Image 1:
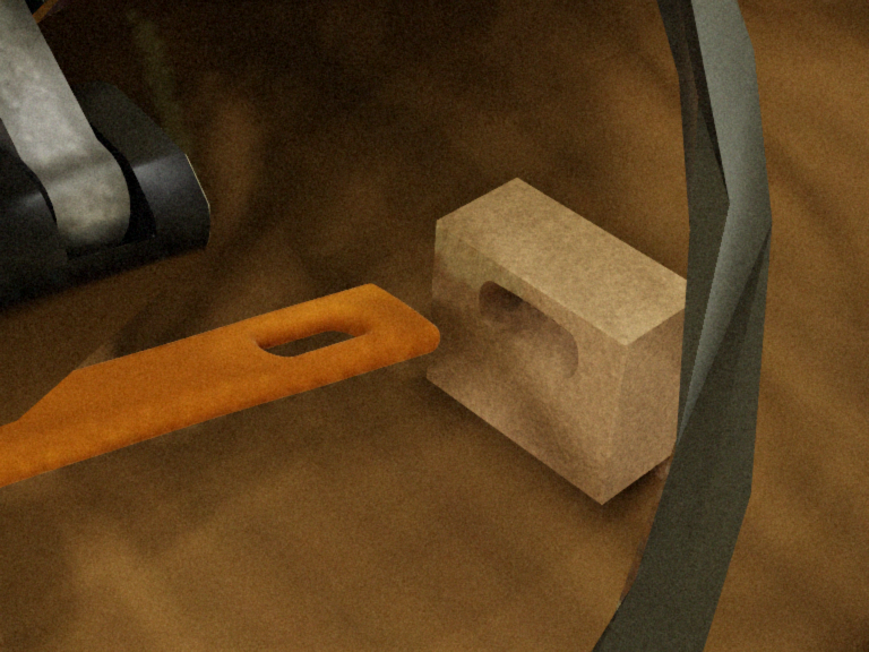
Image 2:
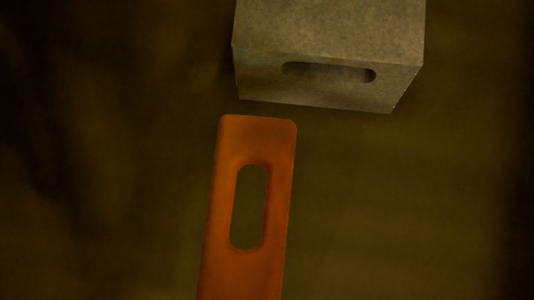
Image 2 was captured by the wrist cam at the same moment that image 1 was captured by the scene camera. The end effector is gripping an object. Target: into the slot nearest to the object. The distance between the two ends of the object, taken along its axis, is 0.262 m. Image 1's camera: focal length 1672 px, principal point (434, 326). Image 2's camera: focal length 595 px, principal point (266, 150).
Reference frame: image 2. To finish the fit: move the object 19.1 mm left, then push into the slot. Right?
No. That move goes the wrong way. Tilt the object's back end 16° to the far side, pivoting on its leading end. Shift the object 19.1 mm right. Then slide it straight in.
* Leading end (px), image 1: (406, 314)
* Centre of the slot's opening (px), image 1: (527, 327)
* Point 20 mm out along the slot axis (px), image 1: (459, 369)
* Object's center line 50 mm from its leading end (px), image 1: (224, 366)
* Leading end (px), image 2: (258, 118)
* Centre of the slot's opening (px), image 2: (328, 72)
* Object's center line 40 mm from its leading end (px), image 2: (243, 248)
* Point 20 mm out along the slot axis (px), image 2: (322, 136)
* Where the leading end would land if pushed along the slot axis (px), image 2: (264, 65)
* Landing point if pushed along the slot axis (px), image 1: (463, 282)
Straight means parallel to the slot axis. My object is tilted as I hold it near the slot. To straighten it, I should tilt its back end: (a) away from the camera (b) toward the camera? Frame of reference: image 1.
a
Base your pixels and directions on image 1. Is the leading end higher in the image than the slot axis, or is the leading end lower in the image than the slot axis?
Higher
